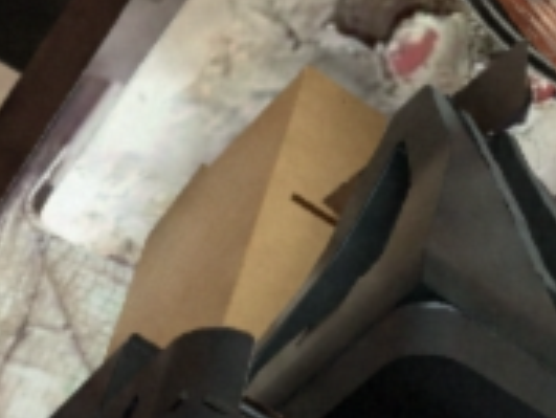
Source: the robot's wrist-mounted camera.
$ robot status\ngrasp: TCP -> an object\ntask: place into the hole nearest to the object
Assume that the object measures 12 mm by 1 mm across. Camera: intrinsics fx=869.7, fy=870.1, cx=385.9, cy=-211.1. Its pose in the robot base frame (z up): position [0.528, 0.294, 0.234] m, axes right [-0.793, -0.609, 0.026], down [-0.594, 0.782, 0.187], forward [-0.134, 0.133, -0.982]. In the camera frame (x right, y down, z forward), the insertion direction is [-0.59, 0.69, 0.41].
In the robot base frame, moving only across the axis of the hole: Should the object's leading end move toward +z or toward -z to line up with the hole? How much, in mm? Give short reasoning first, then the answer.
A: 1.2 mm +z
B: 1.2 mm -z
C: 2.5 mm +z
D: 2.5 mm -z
Move toward the bottom of the picture ≈ -5.0 mm, along [-0.88, 0.14, 0.45]
Move away from the viewer ≈ 0.3 mm, along [-0.47, -0.26, -0.84]
z: -5.0 × 0.45 + 0.3 × -0.84 = -2.5 mm
So: D
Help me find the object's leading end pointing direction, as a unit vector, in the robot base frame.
[-0.01, 0.95, -0.30]
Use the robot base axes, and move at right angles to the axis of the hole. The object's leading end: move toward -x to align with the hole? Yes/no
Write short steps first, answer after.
Move toward the bottom of the picture ≈ -5.0 mm, along [-0.88, 0.14, 0.45]
Move away from the viewer ≈ 0.3 mm, along [-0.47, -0.26, -0.84]
x: -5.0 × -0.88 + 0.3 × -0.47 = 4.3 mm
So: no
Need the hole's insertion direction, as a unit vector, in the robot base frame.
[0.00, 0.96, -0.29]
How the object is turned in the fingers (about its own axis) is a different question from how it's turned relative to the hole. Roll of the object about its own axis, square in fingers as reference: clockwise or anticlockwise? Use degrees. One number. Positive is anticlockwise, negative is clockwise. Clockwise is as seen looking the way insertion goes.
-10
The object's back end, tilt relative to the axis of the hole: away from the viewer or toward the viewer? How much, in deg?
toward, 1°
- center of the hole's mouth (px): [315, 211]
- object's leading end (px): [343, 218]
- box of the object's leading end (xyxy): [321, 198, 365, 238]
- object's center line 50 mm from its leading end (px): [491, 91]
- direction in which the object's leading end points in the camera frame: [-0.58, 0.69, 0.42]
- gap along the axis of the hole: 5.7 mm
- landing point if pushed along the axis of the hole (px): [328, 231]
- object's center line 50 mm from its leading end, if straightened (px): [492, 90]
